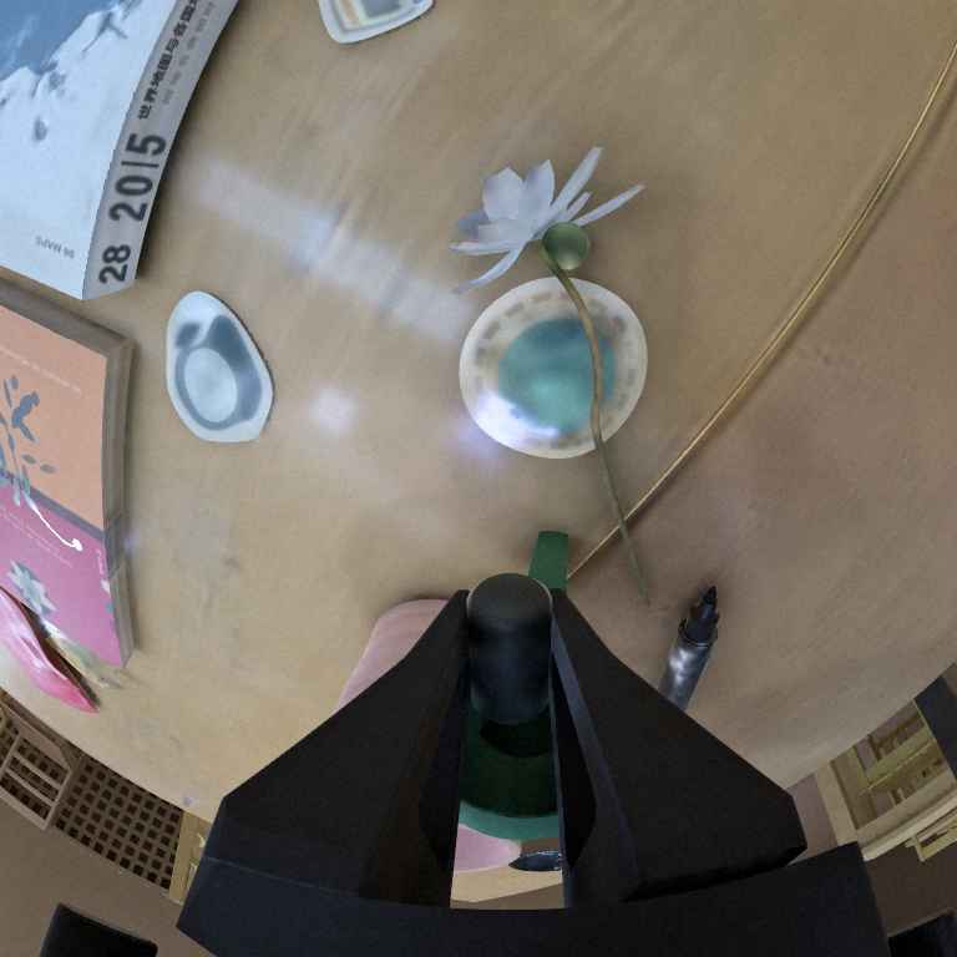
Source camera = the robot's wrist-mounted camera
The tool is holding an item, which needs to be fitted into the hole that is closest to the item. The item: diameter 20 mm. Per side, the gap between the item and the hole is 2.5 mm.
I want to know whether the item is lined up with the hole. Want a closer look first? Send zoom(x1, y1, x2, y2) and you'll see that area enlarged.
zoom(390, 540, 690, 840)
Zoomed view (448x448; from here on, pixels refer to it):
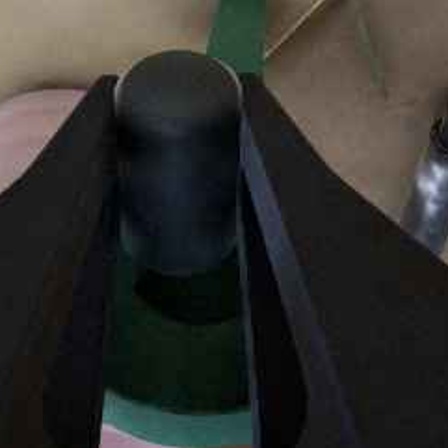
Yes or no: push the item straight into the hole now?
No. Shift the item 4.0 mm right and 3.9 mm towards the camera. Then push it straight in.
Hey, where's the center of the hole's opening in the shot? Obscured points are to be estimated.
(201,262)
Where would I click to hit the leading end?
(179,230)
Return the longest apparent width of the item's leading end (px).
116 px
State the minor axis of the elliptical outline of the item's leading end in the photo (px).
91 px
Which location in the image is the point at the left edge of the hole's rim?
(129,259)
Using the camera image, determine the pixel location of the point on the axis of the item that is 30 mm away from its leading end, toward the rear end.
(178,109)
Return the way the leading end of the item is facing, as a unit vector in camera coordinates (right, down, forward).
[0.05, 0.88, 0.46]
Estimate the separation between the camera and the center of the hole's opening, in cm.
12.6 cm
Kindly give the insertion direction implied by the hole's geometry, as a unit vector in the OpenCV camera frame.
[0.03, 0.87, 0.48]
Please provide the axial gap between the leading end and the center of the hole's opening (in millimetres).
4.3 mm
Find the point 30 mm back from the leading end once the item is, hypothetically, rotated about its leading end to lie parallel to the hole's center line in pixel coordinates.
(182,112)
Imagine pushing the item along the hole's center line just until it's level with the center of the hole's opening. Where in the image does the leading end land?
(179,243)
